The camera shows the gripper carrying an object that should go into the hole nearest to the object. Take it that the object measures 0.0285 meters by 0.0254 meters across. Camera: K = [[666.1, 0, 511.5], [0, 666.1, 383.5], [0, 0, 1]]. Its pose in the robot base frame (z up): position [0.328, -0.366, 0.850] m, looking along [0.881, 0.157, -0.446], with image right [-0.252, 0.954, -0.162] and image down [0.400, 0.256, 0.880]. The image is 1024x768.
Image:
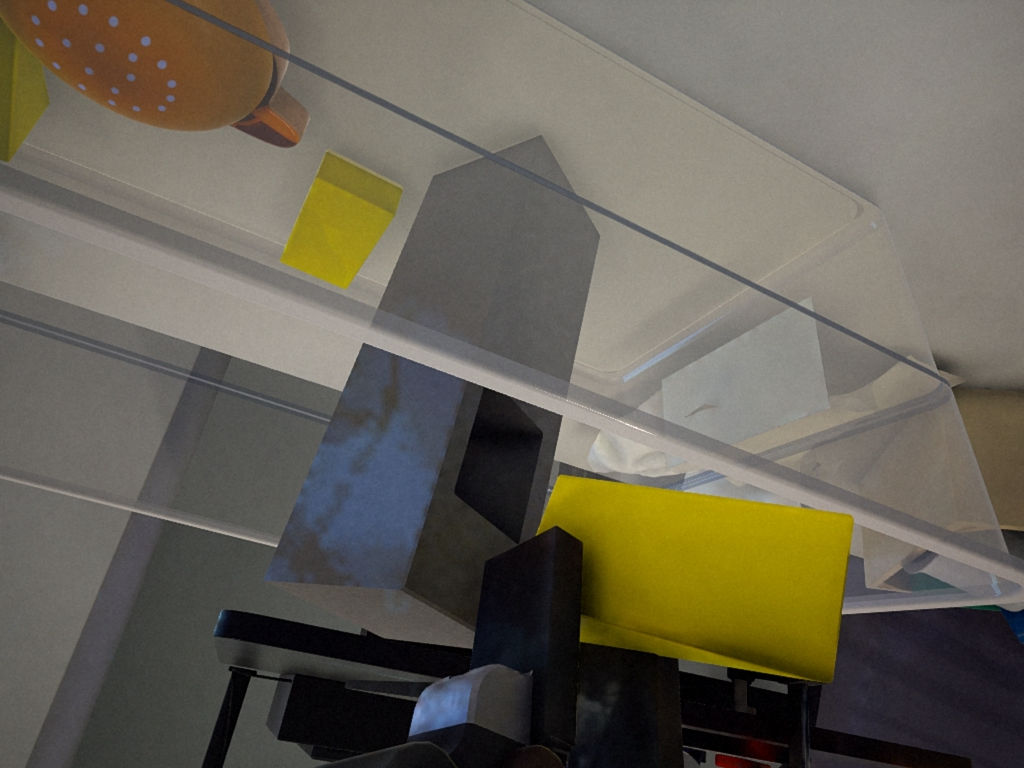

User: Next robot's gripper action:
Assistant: Tilt the object's back end 9.2° up in the image, pivoting on its leading end. Roll it 2.9° counterclockwise, as seen from its back end. Move the object 23 mm up in the image and 6 mm away from the camera. Then guide it straight in.
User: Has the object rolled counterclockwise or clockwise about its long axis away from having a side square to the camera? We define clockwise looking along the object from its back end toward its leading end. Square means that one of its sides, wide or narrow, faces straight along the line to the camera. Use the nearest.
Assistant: Clockwise
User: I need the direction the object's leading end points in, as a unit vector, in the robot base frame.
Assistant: [0.68, -0.71, -0.15]
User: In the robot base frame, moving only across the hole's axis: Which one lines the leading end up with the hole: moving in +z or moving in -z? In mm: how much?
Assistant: -z, 23 mm
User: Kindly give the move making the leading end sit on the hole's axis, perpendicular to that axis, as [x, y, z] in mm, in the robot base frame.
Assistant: [-1.3, -1.3, -23.5]
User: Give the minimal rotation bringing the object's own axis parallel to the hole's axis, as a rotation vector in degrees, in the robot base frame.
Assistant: [-6, -6, 3]
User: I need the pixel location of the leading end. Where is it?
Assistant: x=558, y=557
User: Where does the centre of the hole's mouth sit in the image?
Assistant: x=503, y=459
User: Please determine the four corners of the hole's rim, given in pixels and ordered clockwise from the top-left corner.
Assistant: x=487, y=372, x=543, y=433, x=518, y=545, x=453, y=493
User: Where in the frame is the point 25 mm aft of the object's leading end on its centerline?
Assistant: x=666, y=580
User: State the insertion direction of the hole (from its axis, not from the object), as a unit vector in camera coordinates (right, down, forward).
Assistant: [-0.84, 0.11, 0.53]
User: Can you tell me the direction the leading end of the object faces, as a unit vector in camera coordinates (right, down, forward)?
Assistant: [-0.83, -0.04, 0.56]
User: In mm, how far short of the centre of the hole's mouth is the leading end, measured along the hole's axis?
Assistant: 18 mm
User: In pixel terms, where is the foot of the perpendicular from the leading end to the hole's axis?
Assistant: x=568, y=455
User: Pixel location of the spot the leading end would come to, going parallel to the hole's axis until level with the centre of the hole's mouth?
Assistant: x=490, y=555
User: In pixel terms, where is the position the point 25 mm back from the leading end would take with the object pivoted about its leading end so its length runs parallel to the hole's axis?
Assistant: x=667, y=560
